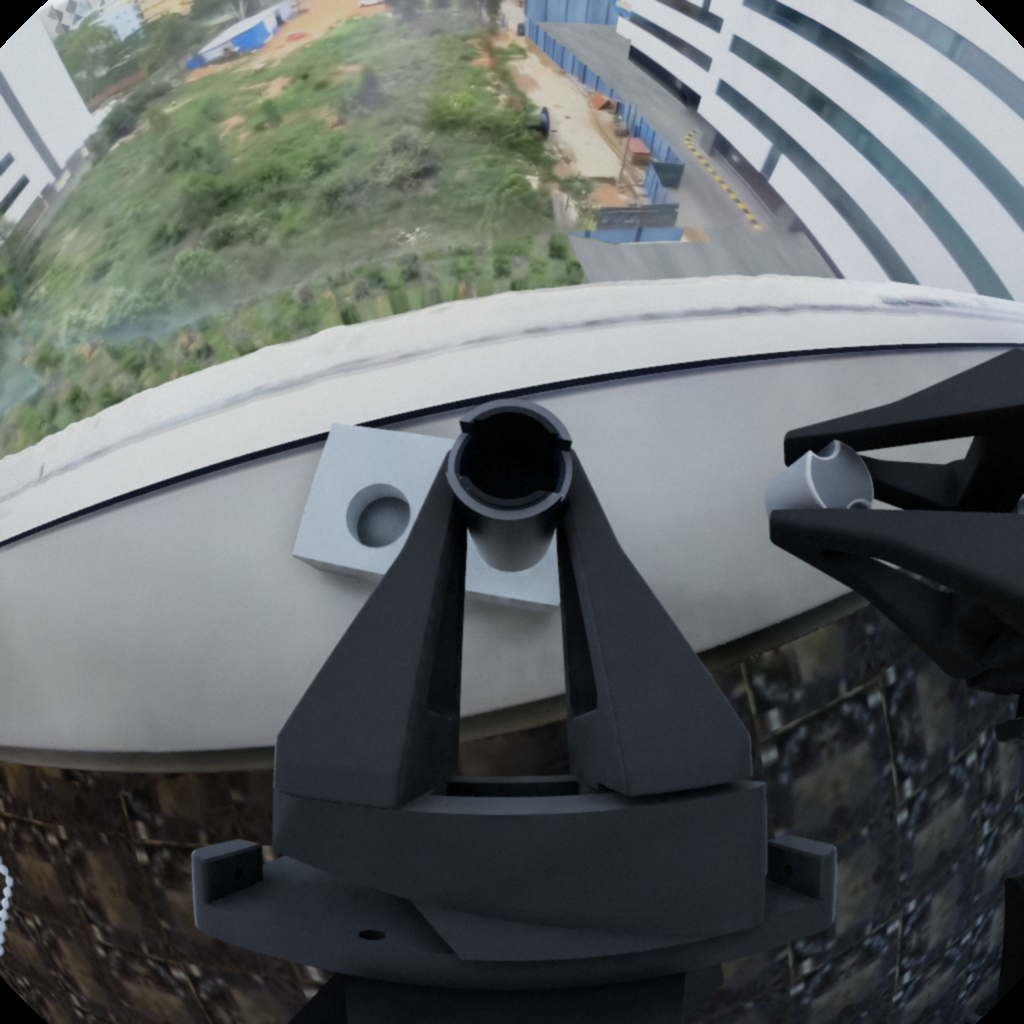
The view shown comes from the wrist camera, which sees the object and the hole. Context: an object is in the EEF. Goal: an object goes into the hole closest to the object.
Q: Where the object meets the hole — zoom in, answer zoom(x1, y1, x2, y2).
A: zoom(350, 310, 650, 610)
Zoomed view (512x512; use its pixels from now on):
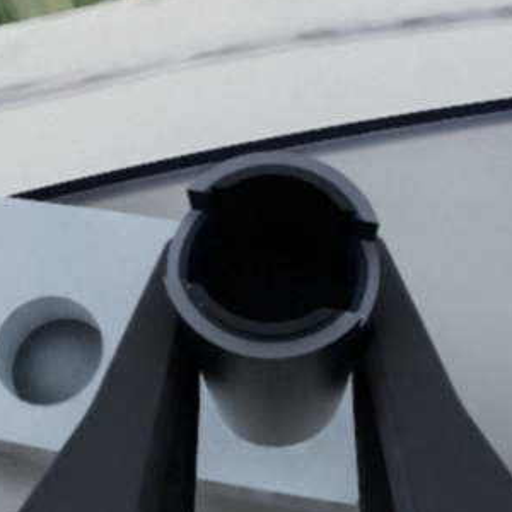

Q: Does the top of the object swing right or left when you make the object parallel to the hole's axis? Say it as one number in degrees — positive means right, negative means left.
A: 1

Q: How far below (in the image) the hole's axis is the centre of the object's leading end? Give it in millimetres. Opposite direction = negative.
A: 5.1

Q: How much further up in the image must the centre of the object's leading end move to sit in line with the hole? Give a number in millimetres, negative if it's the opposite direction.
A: 5.1

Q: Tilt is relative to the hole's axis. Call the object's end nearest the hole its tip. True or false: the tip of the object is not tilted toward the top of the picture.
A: False

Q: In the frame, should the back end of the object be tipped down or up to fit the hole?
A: up

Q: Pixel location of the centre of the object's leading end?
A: (277, 381)

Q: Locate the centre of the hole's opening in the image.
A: (274, 389)

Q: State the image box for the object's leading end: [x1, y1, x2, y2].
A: [210, 318, 343, 447]

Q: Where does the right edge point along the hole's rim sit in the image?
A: (333, 389)

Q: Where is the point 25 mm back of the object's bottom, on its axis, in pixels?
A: (275, 342)

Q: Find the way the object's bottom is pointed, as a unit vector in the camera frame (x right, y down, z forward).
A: [0.01, 0.27, 0.96]

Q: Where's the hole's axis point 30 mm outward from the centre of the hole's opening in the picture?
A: (276, 344)

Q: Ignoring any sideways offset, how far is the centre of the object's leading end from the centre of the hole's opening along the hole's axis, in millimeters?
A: Unclear when looking along the axis: roughly 14 to 32 mm. A look from the side would help.
